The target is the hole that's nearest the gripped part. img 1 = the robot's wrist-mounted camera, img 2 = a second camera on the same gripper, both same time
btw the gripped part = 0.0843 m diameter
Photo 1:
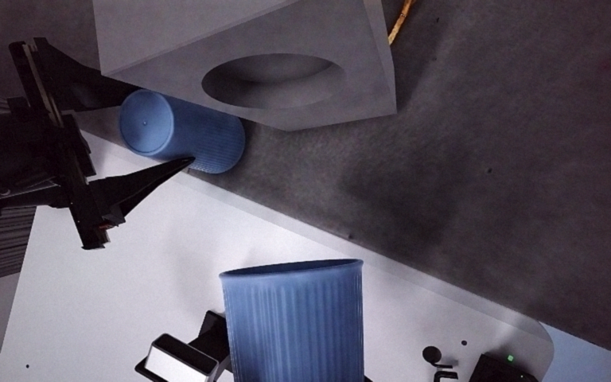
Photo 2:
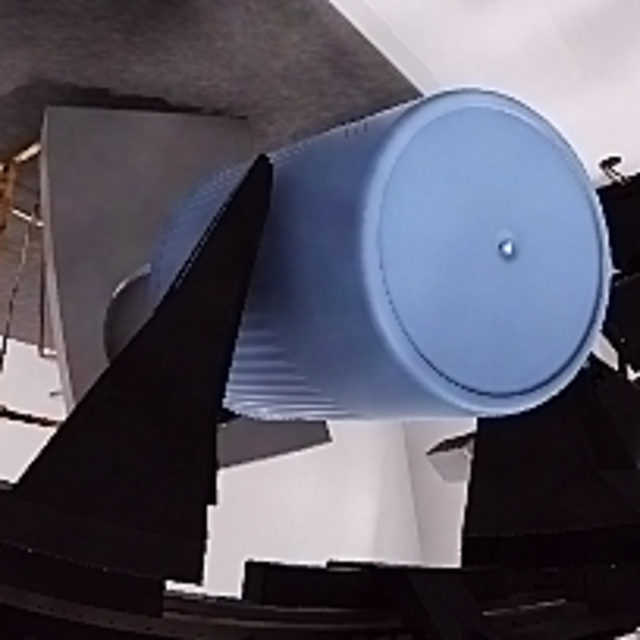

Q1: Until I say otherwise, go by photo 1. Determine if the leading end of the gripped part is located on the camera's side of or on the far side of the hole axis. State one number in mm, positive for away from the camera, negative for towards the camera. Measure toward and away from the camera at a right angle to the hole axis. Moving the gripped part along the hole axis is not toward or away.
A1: -9
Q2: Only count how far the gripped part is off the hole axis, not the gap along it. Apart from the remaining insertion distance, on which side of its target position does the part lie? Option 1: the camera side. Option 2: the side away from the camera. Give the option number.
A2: 1
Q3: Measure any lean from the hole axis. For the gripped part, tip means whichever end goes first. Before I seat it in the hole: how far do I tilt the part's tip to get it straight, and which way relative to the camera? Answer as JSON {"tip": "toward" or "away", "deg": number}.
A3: {"tip": "toward", "deg": 15.5}
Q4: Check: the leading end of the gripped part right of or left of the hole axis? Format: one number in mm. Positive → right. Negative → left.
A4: 0
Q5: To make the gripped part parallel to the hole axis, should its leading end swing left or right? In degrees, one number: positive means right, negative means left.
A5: -0.5
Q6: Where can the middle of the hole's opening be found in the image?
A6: (277, 88)
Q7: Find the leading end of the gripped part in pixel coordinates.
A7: (292, 265)
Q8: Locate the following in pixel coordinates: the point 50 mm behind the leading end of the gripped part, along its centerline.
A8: (299, 358)
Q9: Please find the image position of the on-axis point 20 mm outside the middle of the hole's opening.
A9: (279, 121)
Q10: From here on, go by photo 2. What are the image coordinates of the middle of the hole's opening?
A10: (192, 340)
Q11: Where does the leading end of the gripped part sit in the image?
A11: (279, 288)
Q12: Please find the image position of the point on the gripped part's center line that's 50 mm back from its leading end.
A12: (350, 276)
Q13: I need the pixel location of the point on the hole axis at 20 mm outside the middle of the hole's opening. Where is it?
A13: (204, 330)
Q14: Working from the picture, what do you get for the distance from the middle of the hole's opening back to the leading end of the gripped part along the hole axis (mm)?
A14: 108 mm
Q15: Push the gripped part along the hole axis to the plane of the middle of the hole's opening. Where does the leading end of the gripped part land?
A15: (187, 356)
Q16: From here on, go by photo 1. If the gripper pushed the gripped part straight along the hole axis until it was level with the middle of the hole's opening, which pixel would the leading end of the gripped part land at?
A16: (277, 83)
